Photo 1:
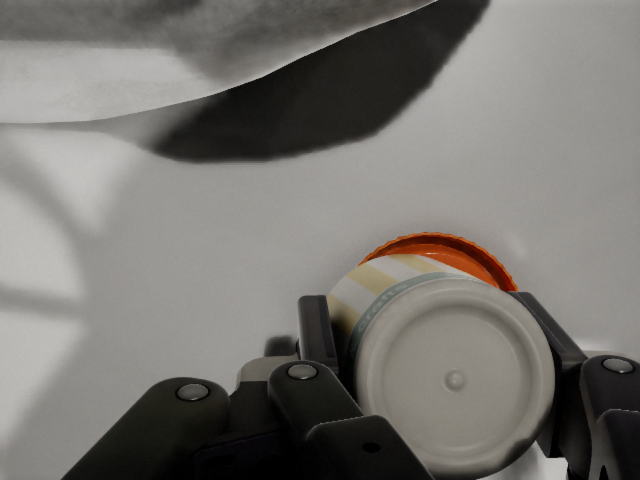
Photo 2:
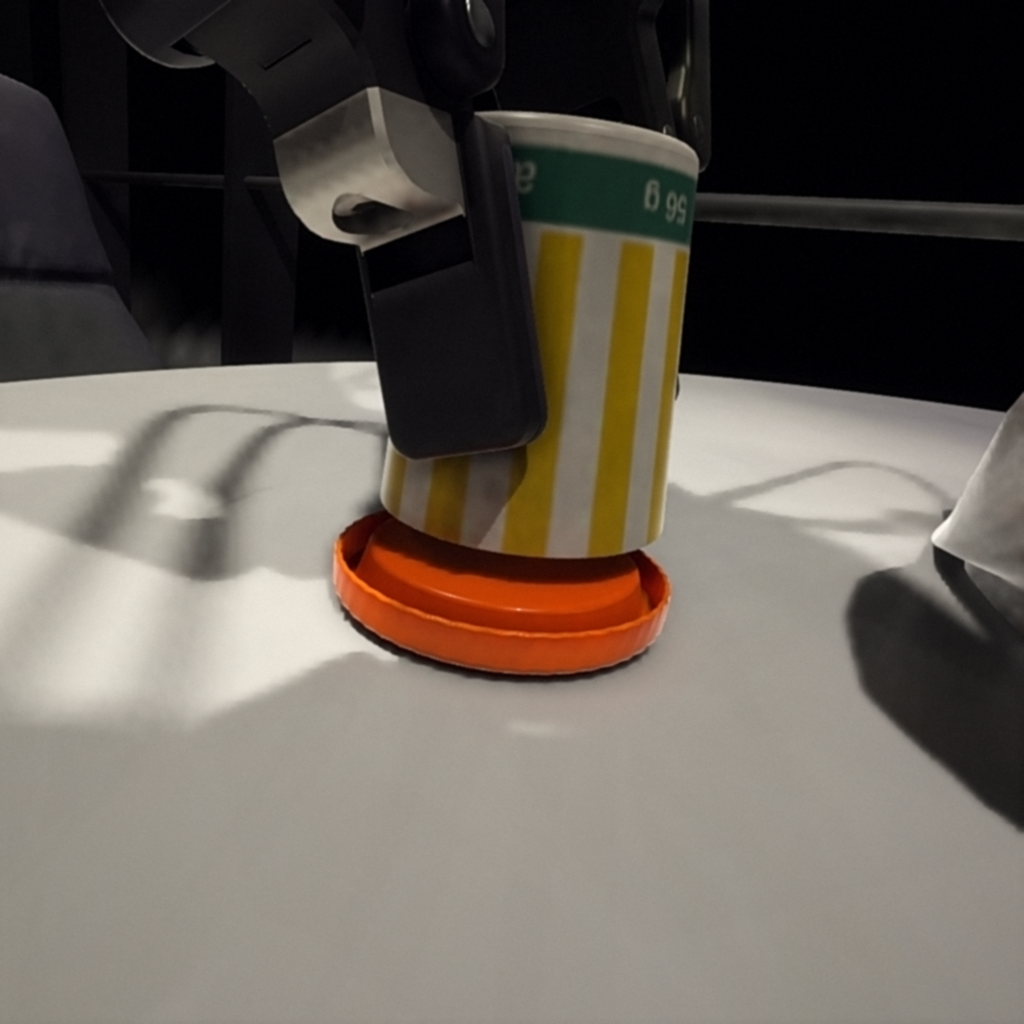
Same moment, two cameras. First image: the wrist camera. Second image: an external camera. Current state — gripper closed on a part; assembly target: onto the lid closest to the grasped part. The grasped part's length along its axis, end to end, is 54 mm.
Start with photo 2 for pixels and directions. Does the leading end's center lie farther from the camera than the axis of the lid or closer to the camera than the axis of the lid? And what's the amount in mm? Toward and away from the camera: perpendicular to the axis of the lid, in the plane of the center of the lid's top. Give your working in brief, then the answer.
Photo 2: leading end at [522, 503], lid at [506, 547]
Photo 1: leading end at [403, 343], lid at [432, 329]
Let g be the gap along the axis, d the offset away from photo 2's camera, and s the offset to the right in photo 2
s ≈ 1.6 mm
In photo 2 it looks 7.6 mm out along the axis: 0.93 g + 0.36 d = 7.6
In photo 1 it looks 6.4 mm across the axis (down is positive): 0.81 d - 0.58 s = 6.4
Solving: g = 4.7 mm, d = 9.0 mm
So: Farther, 9.0 mm

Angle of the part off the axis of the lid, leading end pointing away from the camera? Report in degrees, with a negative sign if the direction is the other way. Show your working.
If it were straight, the part would be seen about 73° from end-on
It's seen about 72° from end-on
Its rear end leans 73 - 72 = 1° closer to the camera, so its leading end points farther from the camera
So: 1

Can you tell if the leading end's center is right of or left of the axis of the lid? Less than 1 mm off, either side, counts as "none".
Right

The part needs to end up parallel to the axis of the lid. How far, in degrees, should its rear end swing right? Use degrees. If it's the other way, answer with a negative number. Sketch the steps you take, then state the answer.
Leading end at [522, 503]
50 mm back along its center line: [562, 173]
If it were straight, that would be at [570, 175]
The difference has a component of 7.8 px left
At about 6.97 px/mm, that's 7.8 / 6.97 = 1.1 mm
Its rear end leans asin(1.1 / 50) = 1° that way, so its leading end points right
So: 1
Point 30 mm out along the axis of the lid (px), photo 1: [460, 342]
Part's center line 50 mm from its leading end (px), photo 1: [452, 377]
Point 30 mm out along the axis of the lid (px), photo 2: [533, 353]
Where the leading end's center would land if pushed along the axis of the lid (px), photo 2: [518, 530]
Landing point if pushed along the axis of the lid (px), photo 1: [400, 341]
